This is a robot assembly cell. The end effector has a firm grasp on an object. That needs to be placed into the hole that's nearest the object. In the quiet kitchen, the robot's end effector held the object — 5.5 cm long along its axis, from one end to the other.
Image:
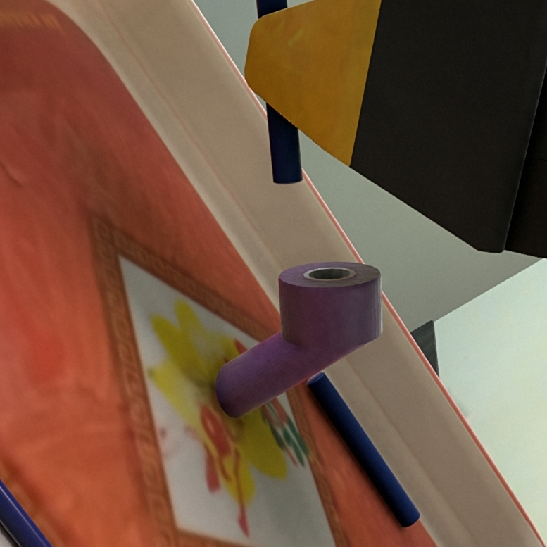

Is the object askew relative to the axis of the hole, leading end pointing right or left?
Right
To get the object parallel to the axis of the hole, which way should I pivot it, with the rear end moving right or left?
Right
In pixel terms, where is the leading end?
x=288, y=183
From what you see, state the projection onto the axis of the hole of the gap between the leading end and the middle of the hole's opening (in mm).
20.9 mm
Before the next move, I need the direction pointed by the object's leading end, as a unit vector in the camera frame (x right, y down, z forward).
[0.07, 0.98, 0.20]
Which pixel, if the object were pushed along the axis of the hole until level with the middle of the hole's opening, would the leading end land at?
x=292, y=269
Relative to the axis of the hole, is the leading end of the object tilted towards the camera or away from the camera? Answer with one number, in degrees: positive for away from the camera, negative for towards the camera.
-2
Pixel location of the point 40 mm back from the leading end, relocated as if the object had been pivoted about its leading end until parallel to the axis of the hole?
x=279, y=5
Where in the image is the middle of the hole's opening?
x=329, y=273
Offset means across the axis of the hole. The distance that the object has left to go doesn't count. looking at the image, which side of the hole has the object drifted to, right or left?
left
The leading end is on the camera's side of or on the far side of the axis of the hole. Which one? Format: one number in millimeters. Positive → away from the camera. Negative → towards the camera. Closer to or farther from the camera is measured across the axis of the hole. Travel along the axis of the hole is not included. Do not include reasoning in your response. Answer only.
5.9
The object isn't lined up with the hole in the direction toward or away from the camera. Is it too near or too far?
Too far
